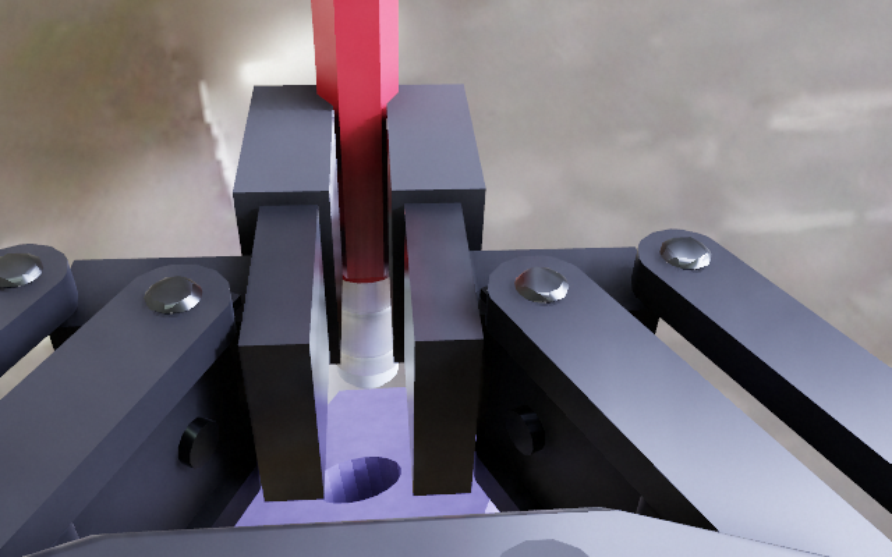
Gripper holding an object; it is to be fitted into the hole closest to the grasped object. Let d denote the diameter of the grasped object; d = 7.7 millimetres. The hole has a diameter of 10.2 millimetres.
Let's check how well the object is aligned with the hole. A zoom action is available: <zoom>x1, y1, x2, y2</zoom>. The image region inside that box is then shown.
<zoom>170, 77, 650, 557</zoom>
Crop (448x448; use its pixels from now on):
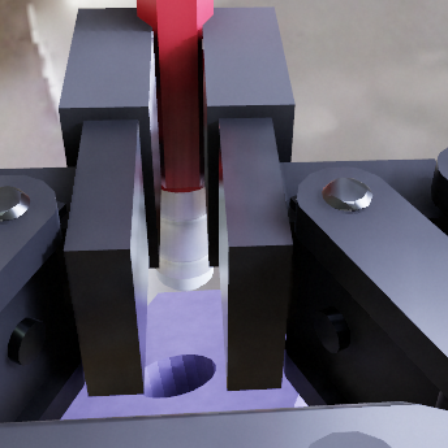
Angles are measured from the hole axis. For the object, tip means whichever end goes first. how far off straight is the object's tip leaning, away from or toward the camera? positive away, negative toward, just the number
+24°
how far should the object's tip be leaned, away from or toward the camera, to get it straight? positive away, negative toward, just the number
-24°
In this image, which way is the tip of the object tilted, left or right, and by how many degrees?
Left, 6 degrees
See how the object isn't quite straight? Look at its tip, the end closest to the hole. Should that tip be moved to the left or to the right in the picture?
Right
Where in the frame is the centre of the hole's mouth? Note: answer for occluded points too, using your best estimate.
(174, 375)
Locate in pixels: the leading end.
(184, 275)
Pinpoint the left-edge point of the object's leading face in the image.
(156, 279)
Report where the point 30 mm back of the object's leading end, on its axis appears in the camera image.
(176, 47)
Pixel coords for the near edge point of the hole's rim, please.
(177, 395)
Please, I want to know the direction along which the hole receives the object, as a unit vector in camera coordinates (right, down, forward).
[0.16, 0.95, 0.27]
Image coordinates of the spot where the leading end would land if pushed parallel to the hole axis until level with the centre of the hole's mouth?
(203, 368)
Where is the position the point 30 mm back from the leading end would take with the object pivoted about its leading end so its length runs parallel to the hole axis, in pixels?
(133, 19)
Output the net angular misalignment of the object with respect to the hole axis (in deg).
25 degrees
